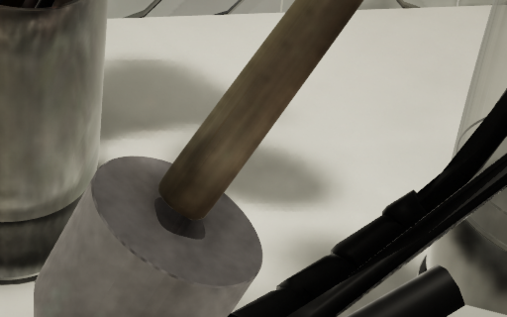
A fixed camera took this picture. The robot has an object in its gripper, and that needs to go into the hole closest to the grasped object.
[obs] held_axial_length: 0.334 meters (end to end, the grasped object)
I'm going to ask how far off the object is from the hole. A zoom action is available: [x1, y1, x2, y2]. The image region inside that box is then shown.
[100, 60, 330, 290]
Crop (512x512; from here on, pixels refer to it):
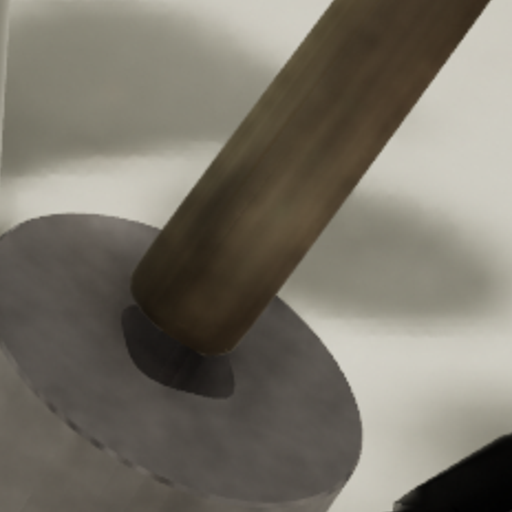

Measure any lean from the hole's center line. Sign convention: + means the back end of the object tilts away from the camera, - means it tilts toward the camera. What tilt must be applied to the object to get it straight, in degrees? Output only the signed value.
-20

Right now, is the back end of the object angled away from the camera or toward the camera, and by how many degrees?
Away from the camera, 20 degrees

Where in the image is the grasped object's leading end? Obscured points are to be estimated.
(170, 327)

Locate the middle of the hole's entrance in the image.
(178, 351)

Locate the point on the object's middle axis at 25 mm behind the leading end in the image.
(262, 202)

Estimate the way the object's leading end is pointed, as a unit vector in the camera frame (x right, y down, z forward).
[-0.59, 0.79, 0.12]

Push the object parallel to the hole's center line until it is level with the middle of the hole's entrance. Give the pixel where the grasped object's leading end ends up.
(160, 342)

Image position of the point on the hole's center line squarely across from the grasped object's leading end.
(187, 336)
